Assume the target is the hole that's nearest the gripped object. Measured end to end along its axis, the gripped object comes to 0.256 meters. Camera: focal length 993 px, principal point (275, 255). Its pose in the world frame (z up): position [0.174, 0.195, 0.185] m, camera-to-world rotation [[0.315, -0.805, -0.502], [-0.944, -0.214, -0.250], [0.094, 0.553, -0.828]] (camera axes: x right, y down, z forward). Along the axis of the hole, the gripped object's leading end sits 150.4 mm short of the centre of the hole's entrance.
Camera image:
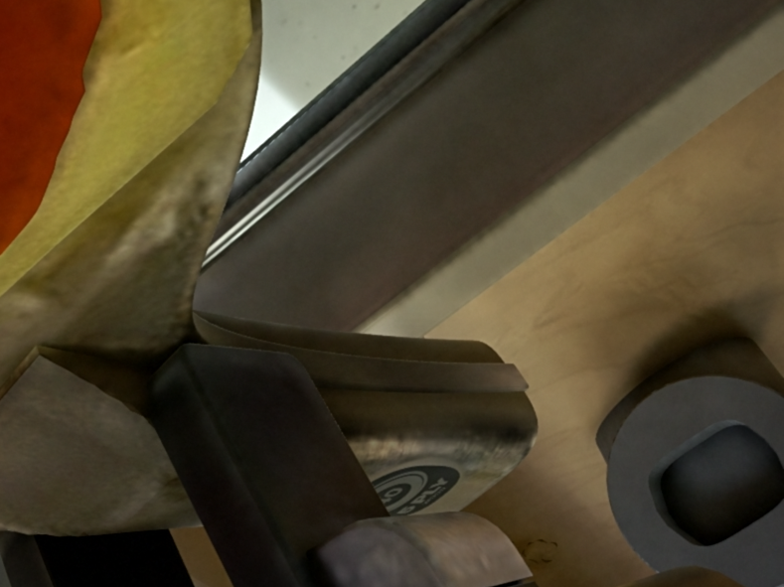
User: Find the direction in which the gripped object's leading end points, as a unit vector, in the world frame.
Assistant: [-0.31, -0.83, -0.47]

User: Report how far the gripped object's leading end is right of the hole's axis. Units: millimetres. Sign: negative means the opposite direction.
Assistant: -11.4

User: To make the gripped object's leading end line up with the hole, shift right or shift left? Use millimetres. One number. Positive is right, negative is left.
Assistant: +11.4

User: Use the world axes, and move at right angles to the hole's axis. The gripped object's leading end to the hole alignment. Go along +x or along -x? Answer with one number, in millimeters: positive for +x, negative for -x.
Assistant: +7.0

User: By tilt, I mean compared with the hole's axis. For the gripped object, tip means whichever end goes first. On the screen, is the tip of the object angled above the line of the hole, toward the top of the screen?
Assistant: Yes

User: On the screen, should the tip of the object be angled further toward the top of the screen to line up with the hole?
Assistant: No

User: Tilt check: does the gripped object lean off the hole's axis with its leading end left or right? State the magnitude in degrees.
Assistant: 4.3° right

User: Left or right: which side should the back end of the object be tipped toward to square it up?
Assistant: Right

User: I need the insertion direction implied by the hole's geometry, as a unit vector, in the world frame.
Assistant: [-0.40, -0.79, -0.46]

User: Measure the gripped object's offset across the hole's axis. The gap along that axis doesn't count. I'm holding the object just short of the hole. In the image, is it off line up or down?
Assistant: up

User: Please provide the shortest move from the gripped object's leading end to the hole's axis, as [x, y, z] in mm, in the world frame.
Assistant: [7.0, -6.9, 5.8]

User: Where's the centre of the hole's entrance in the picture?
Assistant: (715, 482)

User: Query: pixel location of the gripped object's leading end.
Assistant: (454, 431)

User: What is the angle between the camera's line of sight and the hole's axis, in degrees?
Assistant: 12.6

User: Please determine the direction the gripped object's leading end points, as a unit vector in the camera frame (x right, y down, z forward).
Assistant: [0.64, 0.17, 0.75]

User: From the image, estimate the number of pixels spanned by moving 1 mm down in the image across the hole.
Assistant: 3.5

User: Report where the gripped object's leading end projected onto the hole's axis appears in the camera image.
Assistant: (514, 432)

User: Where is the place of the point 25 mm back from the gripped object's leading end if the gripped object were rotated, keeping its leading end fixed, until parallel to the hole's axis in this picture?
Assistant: (387, 416)

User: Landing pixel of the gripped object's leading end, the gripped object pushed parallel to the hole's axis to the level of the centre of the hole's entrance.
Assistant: (674, 481)
